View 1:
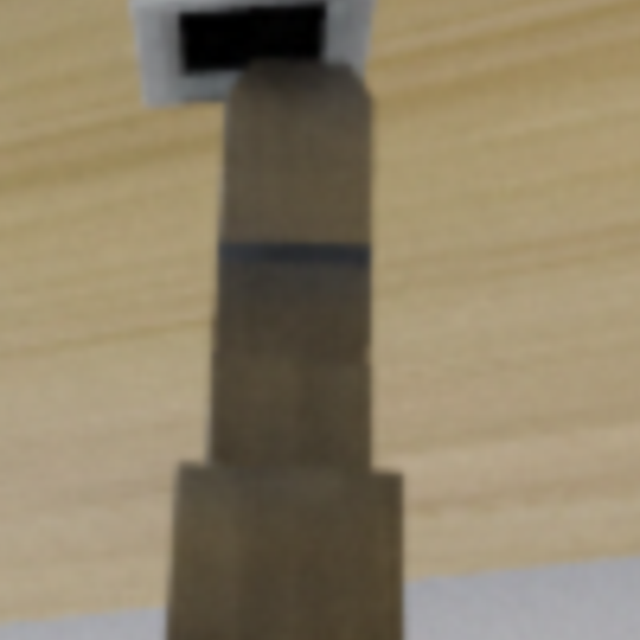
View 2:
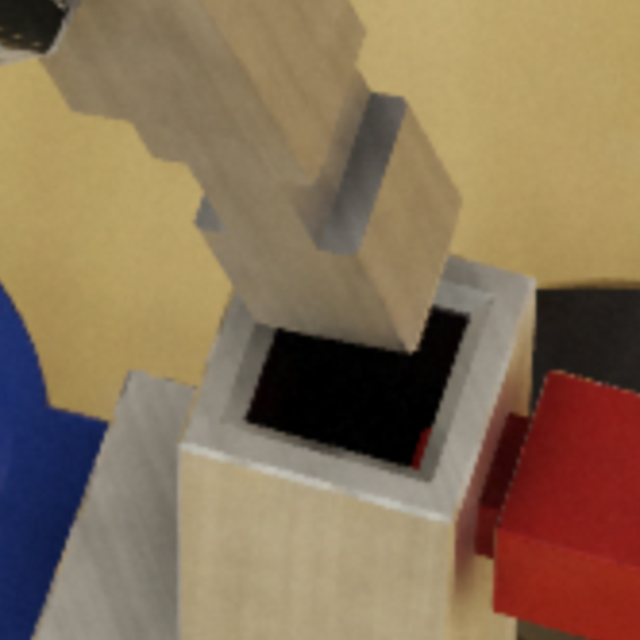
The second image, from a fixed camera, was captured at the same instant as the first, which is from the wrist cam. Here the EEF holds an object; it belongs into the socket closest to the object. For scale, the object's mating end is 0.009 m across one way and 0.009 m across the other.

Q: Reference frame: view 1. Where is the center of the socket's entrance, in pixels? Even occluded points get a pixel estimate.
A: (253,50)
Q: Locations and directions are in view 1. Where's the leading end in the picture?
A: (297,91)
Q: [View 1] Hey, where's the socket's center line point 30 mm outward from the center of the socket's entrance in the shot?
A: (280,506)
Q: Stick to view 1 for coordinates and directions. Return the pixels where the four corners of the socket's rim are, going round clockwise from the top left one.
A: (170,17), (337,5), (329,81), (177,91)
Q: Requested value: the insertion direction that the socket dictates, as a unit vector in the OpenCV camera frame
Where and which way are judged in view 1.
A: [-0.04, -0.98, 0.21]
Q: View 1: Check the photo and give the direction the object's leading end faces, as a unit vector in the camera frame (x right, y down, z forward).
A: [0.07, -0.89, 0.45]
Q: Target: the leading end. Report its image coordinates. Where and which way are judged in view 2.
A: (377,290)
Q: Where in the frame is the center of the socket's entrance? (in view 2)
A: (357,359)
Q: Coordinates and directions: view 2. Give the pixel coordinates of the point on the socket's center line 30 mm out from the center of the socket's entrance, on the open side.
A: (365,85)
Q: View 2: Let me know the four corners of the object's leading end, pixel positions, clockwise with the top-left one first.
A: (334,217), (463,239), (421,365), (292,341)
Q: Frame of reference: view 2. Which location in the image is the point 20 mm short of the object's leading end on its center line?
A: (274,118)
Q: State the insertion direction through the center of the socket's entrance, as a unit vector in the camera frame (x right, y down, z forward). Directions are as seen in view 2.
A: [-0.06, 0.50, 0.87]
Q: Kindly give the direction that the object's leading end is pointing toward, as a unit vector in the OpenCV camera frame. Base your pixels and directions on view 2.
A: [0.21, 0.47, 0.86]
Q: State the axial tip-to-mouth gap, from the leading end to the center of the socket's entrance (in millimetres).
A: 2.9
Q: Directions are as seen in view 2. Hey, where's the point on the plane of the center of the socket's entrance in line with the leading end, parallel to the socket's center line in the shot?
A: (376,316)
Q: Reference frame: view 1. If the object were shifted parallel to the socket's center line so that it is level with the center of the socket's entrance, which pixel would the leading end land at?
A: (295,49)
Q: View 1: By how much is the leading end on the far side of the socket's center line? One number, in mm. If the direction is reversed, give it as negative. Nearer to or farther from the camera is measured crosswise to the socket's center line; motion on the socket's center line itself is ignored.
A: +0.3
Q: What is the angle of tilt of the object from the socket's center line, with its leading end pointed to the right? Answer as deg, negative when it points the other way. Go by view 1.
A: +4.5
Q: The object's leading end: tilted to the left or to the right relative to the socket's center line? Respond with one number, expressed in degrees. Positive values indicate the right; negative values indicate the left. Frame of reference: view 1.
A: +4.5
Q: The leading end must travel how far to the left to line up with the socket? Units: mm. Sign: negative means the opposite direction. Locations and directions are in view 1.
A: +2.7
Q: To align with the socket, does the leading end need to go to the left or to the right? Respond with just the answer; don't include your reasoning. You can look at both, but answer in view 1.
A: left
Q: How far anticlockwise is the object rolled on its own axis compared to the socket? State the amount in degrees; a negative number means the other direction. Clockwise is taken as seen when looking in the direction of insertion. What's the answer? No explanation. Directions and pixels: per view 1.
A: -0.9
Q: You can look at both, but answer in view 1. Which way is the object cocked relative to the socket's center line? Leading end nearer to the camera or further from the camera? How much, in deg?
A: 15.1 degrees further
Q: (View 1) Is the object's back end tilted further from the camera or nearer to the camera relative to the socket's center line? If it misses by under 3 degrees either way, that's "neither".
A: nearer
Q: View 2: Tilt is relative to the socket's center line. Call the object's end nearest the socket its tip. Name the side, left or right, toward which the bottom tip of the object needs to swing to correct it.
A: left
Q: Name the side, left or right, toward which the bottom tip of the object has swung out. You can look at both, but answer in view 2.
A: right
